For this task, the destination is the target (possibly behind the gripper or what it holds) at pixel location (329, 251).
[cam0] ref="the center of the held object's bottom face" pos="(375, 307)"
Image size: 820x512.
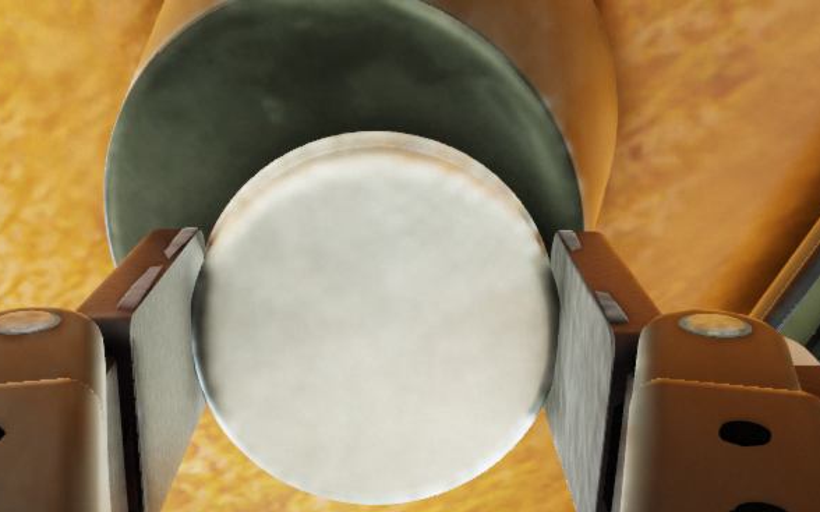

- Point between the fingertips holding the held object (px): (375, 314)
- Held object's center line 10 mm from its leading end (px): (375, 335)
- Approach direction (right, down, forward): [0.15, -0.55, 0.82]
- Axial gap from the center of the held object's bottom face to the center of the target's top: 12 mm
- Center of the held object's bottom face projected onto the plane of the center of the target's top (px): (390, 255)
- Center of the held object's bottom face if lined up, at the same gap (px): (310, 303)
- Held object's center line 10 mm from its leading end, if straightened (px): (361, 357)
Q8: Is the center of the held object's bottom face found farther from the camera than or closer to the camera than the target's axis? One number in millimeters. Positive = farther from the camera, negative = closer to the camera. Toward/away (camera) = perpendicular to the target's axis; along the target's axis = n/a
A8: -2
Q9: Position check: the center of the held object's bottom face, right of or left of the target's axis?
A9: Right
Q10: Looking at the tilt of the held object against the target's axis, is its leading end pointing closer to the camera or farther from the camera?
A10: Farther
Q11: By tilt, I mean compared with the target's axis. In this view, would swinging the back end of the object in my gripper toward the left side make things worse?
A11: No
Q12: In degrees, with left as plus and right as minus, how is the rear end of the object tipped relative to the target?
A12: -4°
